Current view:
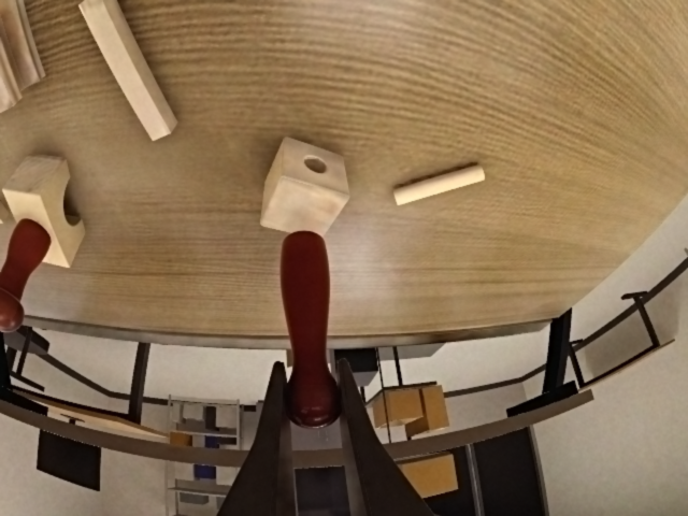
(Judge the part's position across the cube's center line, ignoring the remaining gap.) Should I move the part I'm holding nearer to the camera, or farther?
I should move it nearer.
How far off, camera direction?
8 mm too far from the camera.
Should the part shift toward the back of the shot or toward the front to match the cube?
Toward the front
